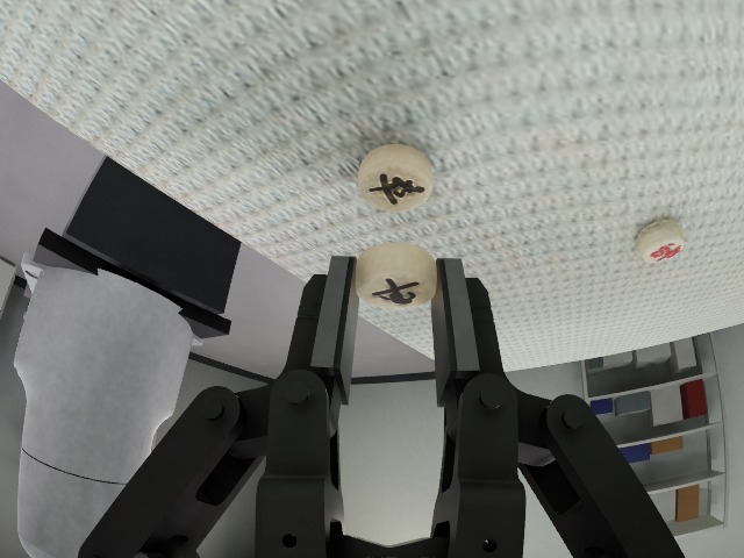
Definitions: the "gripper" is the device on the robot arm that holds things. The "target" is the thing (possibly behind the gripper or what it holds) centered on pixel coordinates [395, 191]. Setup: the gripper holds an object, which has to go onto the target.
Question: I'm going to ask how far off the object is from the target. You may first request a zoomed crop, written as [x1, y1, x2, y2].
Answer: [260, 130, 490, 360]
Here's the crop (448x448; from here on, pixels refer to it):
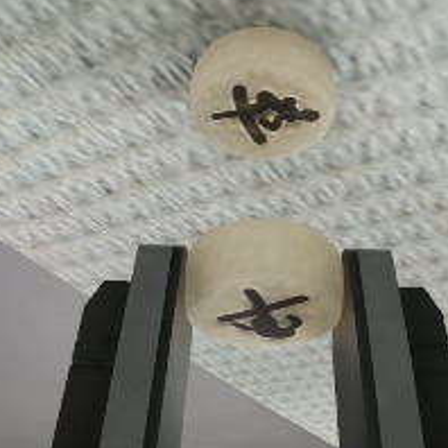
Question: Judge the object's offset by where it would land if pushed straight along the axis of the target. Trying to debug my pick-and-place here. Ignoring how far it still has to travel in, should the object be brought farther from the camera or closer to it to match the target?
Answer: Closer
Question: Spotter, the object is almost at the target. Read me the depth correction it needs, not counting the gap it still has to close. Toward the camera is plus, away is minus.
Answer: +6 mm
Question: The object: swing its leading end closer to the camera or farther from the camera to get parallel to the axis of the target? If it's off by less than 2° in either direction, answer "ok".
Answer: ok
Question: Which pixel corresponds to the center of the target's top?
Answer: (262, 119)
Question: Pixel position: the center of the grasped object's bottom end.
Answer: (264, 256)
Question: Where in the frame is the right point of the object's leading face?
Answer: (340, 258)
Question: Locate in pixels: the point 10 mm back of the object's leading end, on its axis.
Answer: (263, 314)
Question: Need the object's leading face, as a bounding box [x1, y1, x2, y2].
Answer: [187, 213, 340, 292]
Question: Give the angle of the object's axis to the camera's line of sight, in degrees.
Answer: 59
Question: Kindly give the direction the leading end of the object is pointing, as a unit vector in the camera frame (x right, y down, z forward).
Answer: [0.04, -0.88, 0.47]
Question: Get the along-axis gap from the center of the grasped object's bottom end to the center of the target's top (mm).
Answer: 23
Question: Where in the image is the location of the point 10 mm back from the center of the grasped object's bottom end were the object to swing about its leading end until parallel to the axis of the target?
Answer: (262, 315)
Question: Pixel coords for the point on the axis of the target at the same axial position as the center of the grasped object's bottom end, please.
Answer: (259, 235)
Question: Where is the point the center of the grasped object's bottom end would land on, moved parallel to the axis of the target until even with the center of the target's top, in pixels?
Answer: (266, 143)
